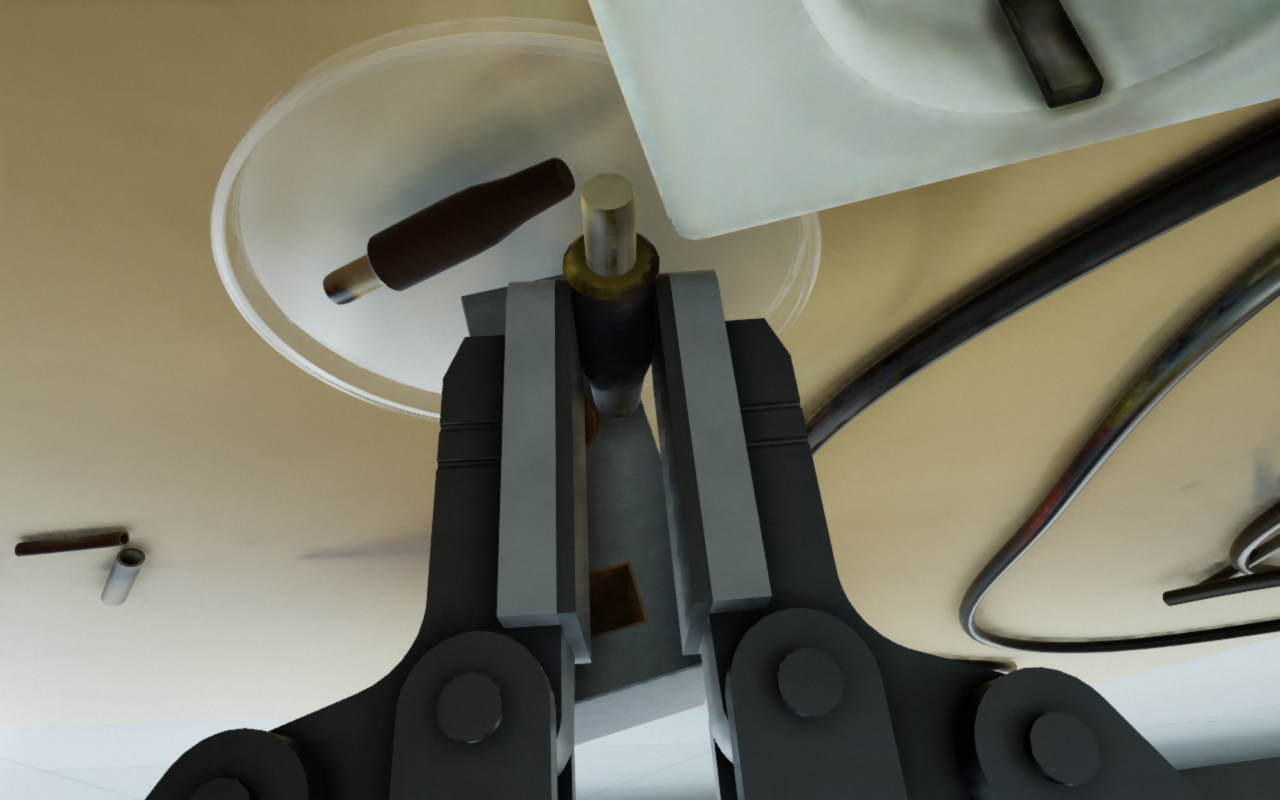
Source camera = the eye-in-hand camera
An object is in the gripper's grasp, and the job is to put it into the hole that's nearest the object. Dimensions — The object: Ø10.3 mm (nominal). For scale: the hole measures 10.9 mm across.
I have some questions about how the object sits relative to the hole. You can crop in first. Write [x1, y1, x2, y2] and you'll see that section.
[420, 190, 770, 540]
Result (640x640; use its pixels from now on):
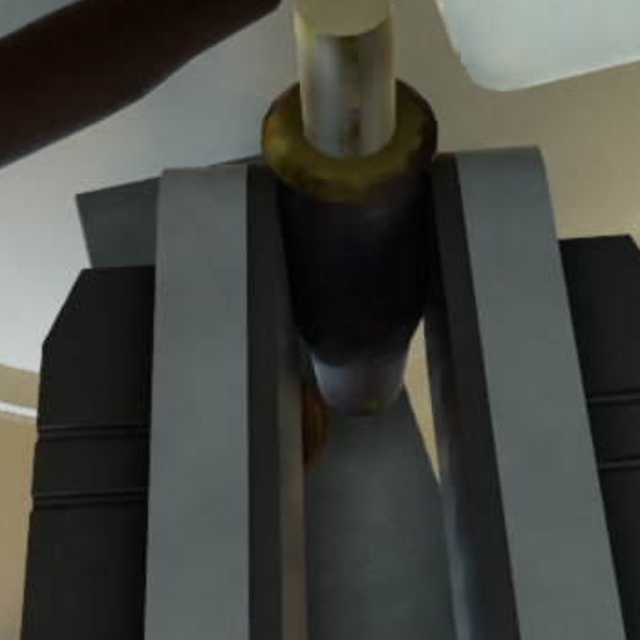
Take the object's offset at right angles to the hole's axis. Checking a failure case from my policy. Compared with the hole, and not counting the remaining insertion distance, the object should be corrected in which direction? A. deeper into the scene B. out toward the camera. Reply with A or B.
A
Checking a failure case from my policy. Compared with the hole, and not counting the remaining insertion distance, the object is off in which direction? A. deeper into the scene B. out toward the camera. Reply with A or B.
B
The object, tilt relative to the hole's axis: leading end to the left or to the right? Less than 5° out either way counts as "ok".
ok
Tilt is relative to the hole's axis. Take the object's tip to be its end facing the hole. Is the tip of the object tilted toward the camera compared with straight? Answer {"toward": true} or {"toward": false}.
{"toward": true}
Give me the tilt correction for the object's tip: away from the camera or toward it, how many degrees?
Away from the camera, 2°
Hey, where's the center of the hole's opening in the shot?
(253, 426)
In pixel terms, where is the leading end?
(360, 384)
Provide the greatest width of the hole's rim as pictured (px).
138 px
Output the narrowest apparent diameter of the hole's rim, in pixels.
119 px
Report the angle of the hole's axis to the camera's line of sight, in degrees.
29°
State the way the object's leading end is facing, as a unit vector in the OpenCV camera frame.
[0.00, 0.53, 0.85]
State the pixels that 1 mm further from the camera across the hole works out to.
10.9
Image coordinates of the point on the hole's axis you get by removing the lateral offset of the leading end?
(245, 371)
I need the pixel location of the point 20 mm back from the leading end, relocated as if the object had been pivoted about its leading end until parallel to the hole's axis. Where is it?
(359, 225)
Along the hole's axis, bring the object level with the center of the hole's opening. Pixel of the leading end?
(361, 439)
